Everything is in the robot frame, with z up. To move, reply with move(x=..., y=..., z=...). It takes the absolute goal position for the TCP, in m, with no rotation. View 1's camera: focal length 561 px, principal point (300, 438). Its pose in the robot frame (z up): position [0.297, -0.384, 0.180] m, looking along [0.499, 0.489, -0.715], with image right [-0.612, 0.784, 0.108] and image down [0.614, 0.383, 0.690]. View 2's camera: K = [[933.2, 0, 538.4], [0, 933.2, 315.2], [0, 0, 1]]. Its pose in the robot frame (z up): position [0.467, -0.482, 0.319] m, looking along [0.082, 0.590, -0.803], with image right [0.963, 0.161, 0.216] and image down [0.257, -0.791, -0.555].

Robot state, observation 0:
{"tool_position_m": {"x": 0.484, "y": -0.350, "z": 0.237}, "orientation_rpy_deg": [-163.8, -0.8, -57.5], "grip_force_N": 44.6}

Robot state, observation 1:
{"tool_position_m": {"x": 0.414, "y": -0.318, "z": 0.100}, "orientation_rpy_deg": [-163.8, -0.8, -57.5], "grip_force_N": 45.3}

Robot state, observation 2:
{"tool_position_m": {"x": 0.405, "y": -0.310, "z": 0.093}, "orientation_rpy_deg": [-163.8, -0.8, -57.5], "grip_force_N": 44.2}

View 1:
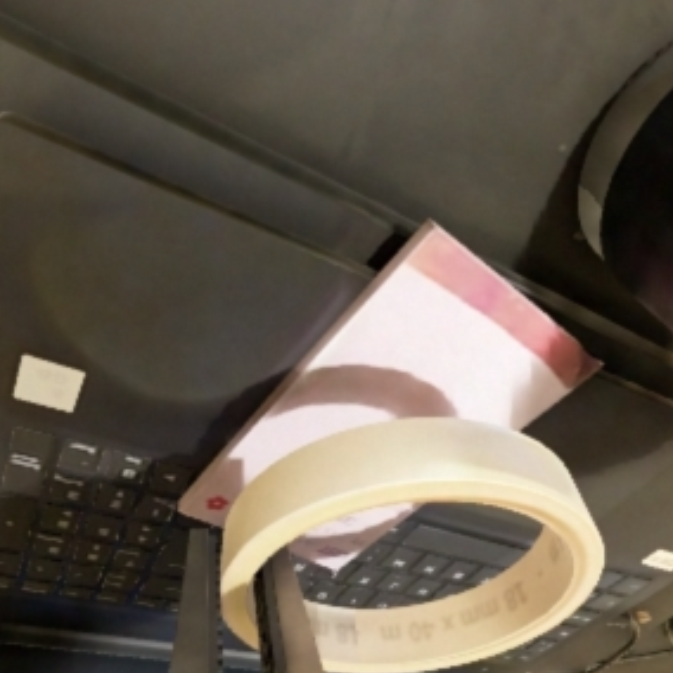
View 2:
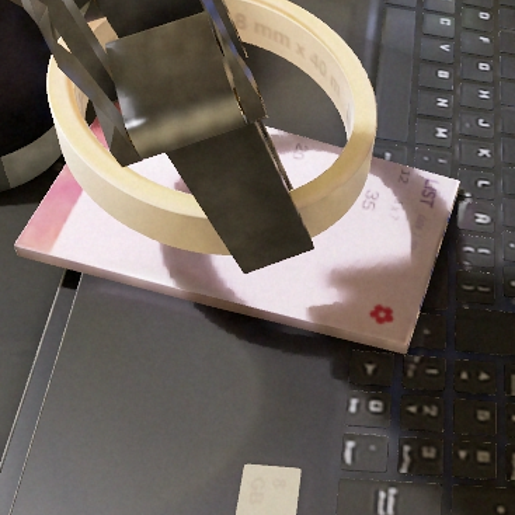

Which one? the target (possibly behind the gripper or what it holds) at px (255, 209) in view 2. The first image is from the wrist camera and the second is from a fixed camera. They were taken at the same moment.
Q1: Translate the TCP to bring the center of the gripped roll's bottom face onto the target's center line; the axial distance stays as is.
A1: move(x=0.411, y=-0.299, z=0.093)
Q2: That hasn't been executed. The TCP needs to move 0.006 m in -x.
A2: move(x=0.399, y=-0.310, z=0.093)
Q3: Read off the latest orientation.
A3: [-163.8, -0.8, -57.5]
